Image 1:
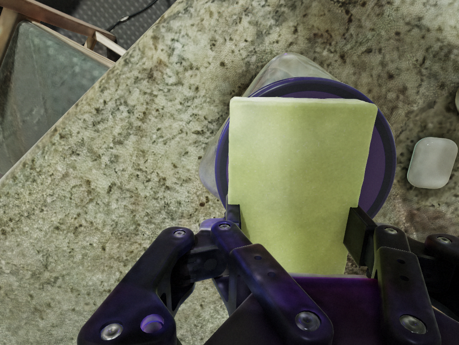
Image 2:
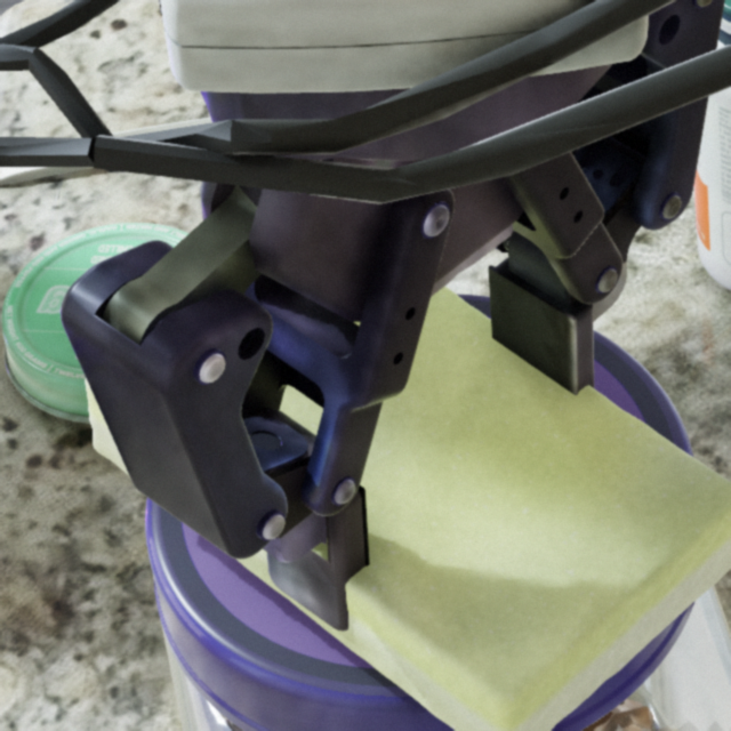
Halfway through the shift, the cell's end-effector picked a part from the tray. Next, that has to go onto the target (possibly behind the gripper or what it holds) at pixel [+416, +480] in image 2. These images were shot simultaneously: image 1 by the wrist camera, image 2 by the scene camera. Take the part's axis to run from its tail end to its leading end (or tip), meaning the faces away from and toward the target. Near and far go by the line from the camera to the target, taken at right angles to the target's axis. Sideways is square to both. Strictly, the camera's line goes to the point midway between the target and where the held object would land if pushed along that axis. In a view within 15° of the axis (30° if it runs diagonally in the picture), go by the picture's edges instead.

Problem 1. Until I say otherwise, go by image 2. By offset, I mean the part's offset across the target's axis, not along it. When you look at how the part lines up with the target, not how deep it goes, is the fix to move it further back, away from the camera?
Yes
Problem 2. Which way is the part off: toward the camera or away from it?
Toward the camera, 17 mm.
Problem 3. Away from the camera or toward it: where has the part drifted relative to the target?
Toward it
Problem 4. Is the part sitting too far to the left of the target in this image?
Yes
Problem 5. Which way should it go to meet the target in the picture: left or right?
Right
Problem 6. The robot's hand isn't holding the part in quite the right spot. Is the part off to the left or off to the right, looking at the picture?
It's off to the left.
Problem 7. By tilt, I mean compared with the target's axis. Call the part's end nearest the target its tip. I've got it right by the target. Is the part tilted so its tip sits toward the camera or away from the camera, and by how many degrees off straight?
Tip away from the camera, 3°
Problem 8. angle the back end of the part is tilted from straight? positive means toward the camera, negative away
+3°
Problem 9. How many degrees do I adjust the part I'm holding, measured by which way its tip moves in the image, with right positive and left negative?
5°
